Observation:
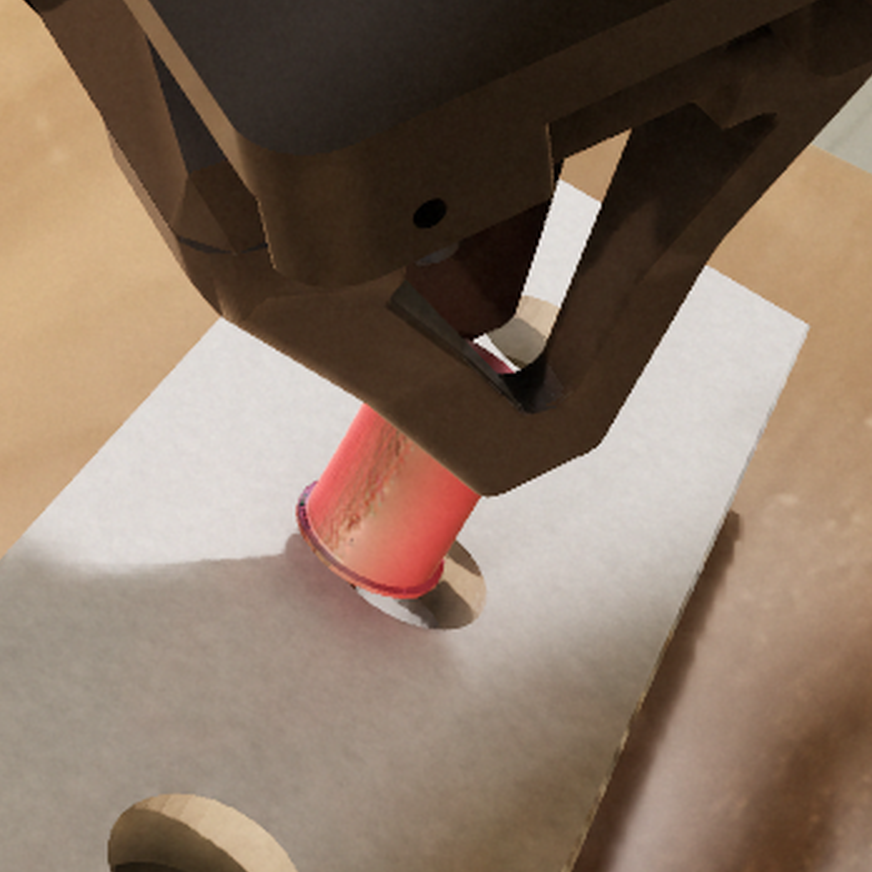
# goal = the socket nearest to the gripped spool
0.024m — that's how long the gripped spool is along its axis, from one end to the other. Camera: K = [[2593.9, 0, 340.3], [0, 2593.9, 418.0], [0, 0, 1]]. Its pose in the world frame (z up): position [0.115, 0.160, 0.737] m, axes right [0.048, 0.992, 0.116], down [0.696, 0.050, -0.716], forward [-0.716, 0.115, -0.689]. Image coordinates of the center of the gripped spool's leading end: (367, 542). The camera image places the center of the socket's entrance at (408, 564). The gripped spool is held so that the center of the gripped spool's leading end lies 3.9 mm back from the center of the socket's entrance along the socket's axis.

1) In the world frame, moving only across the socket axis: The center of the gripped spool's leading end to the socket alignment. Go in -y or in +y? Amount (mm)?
+y, 6.6 mm
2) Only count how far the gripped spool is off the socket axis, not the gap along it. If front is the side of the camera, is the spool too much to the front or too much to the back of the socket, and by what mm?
Too much to the front, 5.6 mm.
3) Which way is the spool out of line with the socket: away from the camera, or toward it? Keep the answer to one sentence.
It is out of line toward the camera.
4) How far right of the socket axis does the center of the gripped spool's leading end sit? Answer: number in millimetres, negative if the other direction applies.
-5.1
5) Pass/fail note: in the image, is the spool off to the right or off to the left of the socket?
Off to the left
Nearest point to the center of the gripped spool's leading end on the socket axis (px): (422, 540)
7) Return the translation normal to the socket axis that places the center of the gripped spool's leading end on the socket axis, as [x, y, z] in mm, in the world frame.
[-2.9, 6.6, -2.3]
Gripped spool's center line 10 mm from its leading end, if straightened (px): (405, 476)
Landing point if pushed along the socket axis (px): (353, 567)
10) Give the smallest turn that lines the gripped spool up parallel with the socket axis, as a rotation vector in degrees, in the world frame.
[1, 0, 0]
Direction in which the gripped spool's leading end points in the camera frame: [-0.41, 0.73, 0.55]
